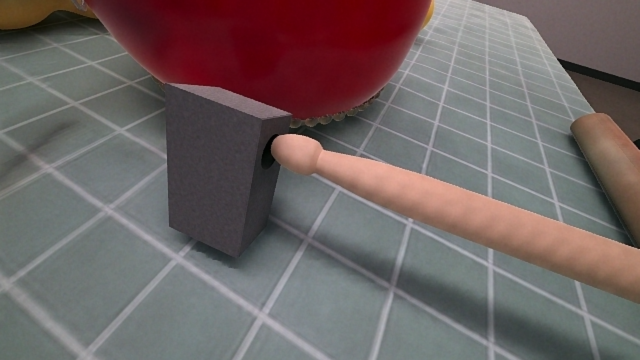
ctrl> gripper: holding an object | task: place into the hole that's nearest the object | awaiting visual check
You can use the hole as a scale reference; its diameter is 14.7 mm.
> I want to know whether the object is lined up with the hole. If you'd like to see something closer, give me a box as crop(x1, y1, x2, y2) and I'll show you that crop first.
crop(220, 30, 420, 230)
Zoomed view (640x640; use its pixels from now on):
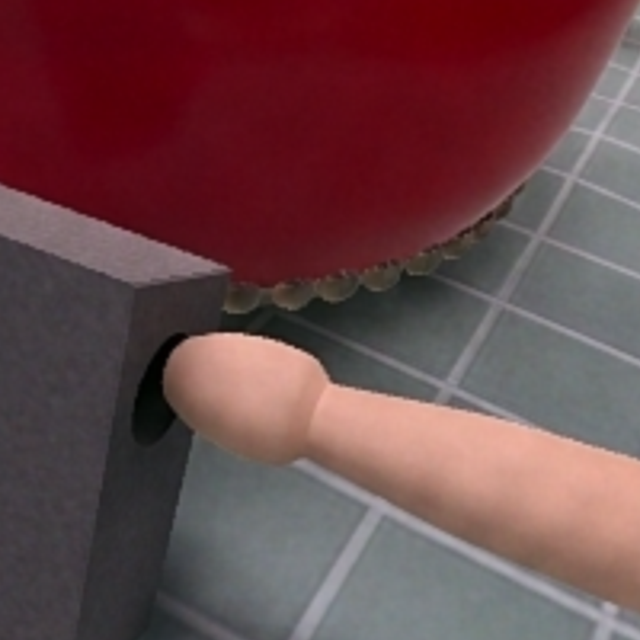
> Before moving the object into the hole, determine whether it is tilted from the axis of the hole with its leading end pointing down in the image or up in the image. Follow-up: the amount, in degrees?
1° down
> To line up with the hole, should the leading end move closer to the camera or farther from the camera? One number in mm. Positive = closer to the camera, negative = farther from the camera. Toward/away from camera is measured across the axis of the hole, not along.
-1.7
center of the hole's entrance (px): [164, 391]
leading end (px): [173, 368]
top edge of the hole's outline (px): [185, 333]
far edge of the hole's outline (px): [185, 397]
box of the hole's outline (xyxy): [131, 332, 193, 447]
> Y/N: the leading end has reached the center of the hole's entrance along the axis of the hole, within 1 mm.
yes
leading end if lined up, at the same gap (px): [169, 392]
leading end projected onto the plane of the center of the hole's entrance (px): [168, 366]
